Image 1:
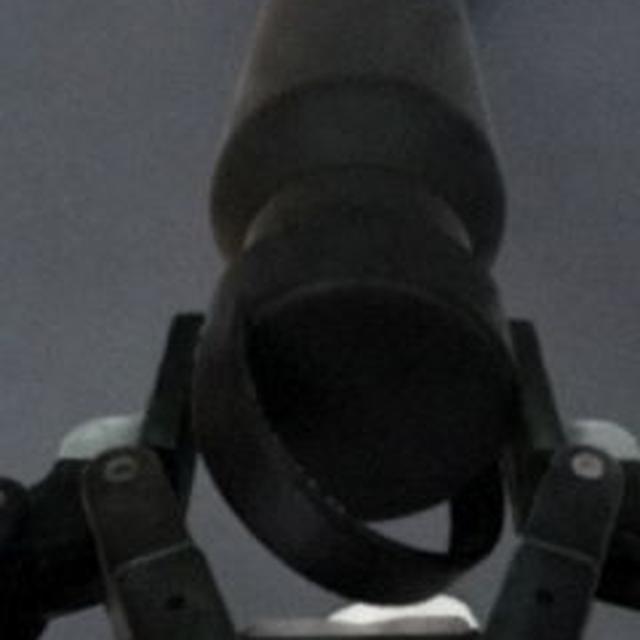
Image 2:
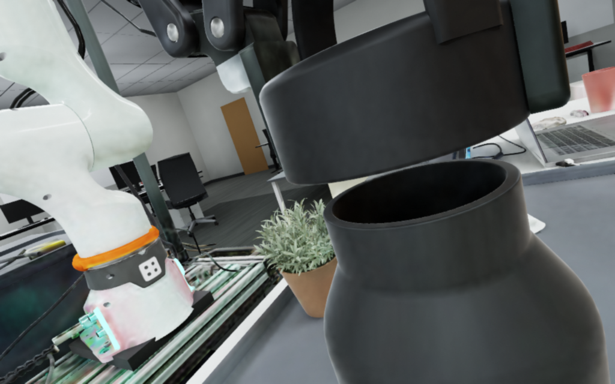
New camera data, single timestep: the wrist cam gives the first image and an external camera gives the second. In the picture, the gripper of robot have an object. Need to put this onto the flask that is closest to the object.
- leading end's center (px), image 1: (357, 335)
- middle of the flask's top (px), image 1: (357, 309)
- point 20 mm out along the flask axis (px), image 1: (355, 370)
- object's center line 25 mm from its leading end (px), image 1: (357, 422)
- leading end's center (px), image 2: (394, 145)
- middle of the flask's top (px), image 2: (410, 187)
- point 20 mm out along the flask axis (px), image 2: (393, 118)
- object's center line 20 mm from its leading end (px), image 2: (374, 69)
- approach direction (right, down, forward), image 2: [0.30, 0.93, 0.22]
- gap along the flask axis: 13.3 mm
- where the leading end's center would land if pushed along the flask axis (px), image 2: (406, 192)
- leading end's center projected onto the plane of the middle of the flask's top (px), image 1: (358, 296)
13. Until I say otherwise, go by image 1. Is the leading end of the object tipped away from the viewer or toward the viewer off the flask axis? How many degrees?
0°
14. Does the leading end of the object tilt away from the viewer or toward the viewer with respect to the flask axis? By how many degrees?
0°
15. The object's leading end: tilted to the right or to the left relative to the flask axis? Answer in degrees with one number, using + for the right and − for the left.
-1
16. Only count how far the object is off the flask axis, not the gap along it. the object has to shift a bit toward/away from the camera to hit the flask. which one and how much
away, 3.5 mm
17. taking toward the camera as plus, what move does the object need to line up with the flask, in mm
-3.5 mm
